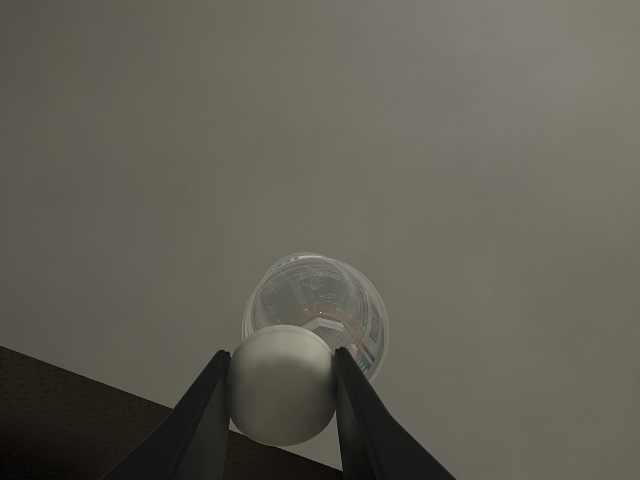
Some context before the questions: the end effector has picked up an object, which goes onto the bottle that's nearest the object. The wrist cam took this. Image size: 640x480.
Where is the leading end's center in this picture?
[282, 374]
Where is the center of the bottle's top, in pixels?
[324, 355]
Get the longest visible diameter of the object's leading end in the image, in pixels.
109 px
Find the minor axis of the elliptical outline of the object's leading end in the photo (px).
95 px
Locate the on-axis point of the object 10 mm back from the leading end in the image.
[282, 396]
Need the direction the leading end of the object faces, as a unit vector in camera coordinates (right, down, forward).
[-0.06, -0.28, 0.96]
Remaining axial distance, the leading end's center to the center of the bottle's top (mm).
Can't tell exactly from nearly end-on: probably 27 to 46 mm. A look from the side would settle it.
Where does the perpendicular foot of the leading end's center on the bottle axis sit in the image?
[335, 388]
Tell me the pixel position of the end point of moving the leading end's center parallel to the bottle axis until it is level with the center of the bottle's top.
[283, 344]
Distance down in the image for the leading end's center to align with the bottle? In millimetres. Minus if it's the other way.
4.0
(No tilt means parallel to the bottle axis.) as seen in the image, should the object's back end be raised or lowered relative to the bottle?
it should be raised.
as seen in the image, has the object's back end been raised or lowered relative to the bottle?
it's been lowered.
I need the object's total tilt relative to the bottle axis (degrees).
17°
